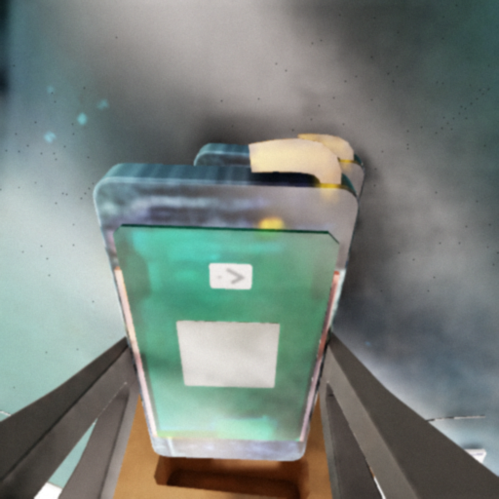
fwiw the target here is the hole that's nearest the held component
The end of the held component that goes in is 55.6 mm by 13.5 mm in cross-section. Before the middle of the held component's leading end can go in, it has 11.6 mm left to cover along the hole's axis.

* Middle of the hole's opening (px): (233, 466)
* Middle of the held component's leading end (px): (229, 444)
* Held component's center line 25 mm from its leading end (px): (229, 407)
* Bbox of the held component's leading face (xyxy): [161, 429, 296, 461]
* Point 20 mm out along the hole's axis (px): (233, 440)
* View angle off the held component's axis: 27°
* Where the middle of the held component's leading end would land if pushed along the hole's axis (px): (229, 459)
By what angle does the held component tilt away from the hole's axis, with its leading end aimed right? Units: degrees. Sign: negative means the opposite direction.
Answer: 1
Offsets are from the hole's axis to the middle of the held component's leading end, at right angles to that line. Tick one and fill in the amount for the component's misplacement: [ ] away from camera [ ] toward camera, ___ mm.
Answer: Away from camera, 2.8 mm
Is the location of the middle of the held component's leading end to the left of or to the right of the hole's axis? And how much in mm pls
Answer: Left, 1.7 mm
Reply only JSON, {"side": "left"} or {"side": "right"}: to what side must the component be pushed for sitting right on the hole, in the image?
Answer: {"side": "right"}
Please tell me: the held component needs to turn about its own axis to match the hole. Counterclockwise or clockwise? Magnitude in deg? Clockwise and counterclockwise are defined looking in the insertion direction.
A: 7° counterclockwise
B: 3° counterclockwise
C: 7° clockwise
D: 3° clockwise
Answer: D
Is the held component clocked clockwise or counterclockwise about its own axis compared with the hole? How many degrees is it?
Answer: Counterclockwise, 3°
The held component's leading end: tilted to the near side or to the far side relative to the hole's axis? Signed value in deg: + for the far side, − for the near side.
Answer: 0
